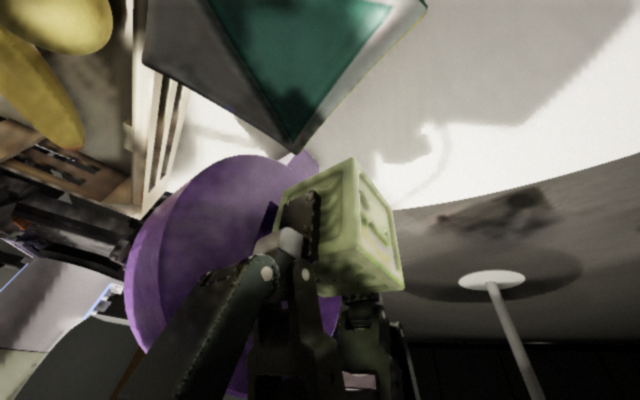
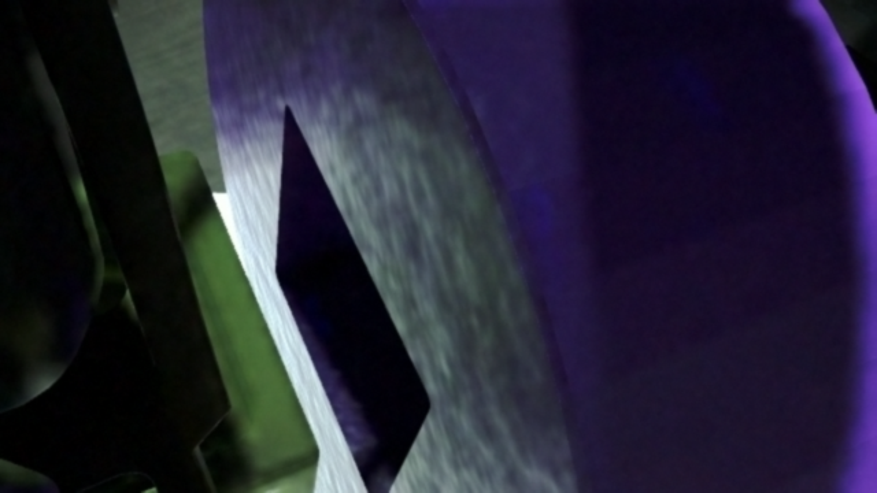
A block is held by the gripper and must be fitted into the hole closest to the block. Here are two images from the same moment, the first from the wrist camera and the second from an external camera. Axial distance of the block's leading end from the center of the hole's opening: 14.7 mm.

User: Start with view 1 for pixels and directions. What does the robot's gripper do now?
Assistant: Move the block 3.2 mm toward the bottom of the picture. Then guide it straight in.

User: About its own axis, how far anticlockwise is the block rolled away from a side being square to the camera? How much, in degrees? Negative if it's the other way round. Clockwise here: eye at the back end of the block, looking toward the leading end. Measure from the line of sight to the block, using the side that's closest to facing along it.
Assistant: -35.2
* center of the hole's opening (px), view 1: x=287, y=252
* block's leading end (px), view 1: x=302, y=243
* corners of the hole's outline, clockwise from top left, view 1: x=270, y=200, x=316, y=236, x=305, y=306, x=241, y=277
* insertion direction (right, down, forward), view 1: [-0.80, 0.31, 0.52]
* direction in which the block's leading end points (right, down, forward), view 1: [-0.80, 0.32, 0.51]
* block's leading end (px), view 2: x=255, y=367
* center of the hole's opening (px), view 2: x=335, y=323
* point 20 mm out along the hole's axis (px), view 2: x=220, y=362
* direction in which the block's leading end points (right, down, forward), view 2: [0.88, -0.28, 0.37]
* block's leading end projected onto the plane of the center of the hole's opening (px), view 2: x=338, y=339
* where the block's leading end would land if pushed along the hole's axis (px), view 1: x=286, y=247

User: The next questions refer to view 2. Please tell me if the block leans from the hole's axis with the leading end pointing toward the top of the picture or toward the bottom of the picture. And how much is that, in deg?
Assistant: 0.5 deg up
